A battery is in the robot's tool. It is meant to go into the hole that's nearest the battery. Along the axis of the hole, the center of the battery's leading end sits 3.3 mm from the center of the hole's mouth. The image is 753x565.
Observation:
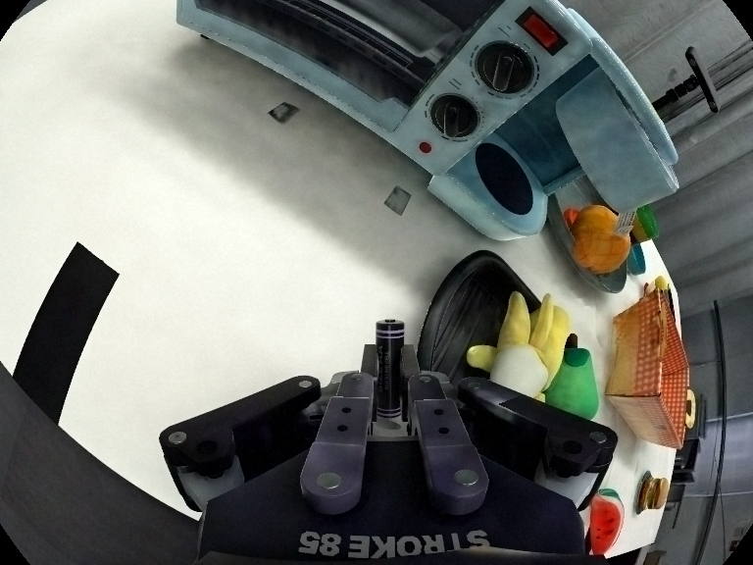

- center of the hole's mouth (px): (386, 424)
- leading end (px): (388, 413)
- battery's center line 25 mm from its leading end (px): (389, 368)
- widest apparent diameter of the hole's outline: 30 px
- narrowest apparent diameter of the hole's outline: 9 px
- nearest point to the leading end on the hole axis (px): (387, 418)
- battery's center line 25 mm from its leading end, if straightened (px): (398, 367)
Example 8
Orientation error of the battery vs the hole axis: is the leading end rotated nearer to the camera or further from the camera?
further
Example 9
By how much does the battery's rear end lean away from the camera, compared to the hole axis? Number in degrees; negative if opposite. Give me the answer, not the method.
-10.8
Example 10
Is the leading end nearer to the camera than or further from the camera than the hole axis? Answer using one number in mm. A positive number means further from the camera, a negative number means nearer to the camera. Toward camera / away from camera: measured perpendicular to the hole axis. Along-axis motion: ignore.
9.9
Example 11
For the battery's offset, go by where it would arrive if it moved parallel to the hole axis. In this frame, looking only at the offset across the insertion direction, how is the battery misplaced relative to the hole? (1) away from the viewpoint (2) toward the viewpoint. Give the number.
1
